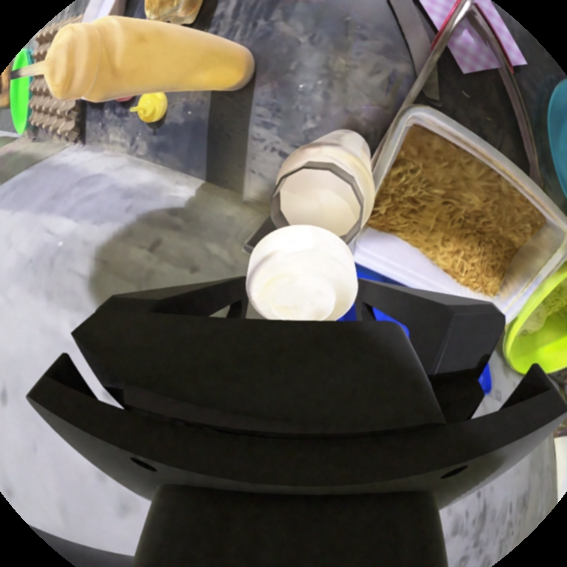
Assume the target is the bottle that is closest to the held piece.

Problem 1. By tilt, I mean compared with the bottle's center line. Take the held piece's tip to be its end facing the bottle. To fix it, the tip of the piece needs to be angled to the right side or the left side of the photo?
It needs to be angled to the right side.

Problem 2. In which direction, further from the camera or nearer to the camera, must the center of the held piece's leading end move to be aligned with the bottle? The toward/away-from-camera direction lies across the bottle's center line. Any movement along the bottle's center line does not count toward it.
Nearer

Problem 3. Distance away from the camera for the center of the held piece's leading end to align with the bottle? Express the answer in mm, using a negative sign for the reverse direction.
-23.1

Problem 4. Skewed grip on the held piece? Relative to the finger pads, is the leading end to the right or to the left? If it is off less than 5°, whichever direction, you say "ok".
ok

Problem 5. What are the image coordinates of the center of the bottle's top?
(314, 212)

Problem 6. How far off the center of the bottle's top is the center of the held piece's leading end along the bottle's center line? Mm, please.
19.2 mm

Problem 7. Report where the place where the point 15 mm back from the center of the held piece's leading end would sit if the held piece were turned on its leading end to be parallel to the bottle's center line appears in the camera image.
(294, 289)

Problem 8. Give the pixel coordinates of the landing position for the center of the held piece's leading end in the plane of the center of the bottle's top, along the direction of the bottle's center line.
(310, 251)

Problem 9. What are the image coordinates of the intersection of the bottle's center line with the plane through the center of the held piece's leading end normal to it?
(306, 229)

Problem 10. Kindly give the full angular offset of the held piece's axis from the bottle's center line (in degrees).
16
